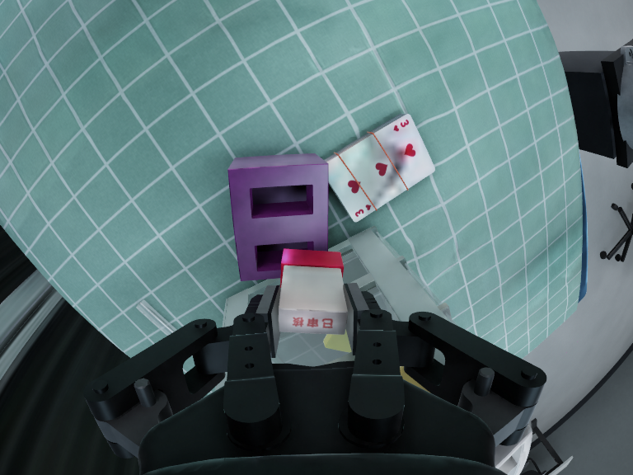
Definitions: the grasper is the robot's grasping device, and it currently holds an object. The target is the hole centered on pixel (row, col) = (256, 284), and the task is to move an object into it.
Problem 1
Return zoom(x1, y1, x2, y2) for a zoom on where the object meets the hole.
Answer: zoom(210, 150, 410, 350)
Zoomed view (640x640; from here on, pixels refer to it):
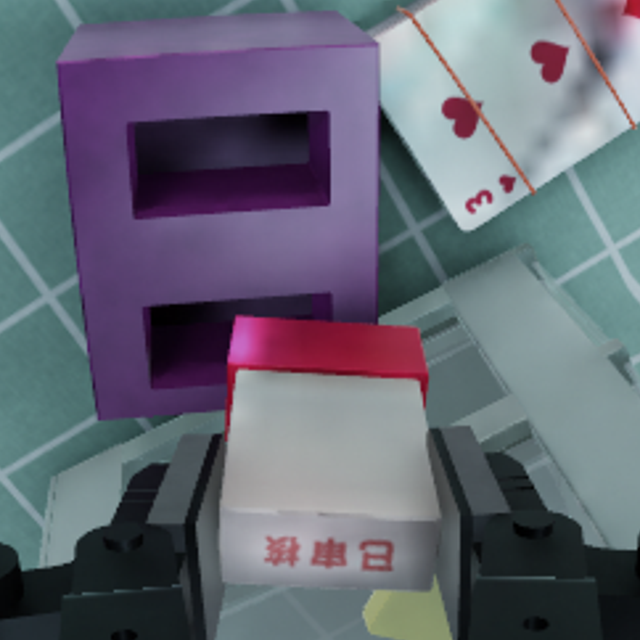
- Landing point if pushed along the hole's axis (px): (318, 341)
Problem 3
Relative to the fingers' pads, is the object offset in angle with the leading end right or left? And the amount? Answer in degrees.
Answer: 0 degrees
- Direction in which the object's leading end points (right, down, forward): [-0.03, -0.39, 0.92]
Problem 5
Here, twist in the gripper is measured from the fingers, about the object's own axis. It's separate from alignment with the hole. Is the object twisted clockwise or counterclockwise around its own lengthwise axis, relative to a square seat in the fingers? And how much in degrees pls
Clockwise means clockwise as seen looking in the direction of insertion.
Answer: Clockwise, 6 degrees
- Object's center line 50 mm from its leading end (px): (327, 500)
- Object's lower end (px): (324, 358)
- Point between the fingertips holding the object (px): (328, 500)
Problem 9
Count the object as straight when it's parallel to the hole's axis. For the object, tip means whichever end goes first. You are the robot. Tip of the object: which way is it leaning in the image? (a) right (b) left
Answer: a
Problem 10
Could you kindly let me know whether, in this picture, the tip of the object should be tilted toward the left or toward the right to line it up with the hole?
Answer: The tip should be tilted toward the left.
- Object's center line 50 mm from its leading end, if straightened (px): (372, 499)
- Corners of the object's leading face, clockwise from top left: (235, 314), (418, 325), (409, 400), (232, 390)
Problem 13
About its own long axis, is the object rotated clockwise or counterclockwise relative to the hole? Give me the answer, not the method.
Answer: Clockwise
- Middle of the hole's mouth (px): (239, 341)
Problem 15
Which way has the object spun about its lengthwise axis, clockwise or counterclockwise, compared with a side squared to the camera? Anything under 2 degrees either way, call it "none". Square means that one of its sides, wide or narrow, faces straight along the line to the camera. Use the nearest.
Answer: Clockwise
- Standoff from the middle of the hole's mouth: 7.9 mm
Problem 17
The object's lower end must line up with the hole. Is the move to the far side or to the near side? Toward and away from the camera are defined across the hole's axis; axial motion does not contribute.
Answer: Near side
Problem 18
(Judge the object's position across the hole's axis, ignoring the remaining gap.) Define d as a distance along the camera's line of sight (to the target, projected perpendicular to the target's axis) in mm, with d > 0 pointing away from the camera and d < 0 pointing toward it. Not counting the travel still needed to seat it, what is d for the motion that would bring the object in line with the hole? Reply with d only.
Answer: -4.7
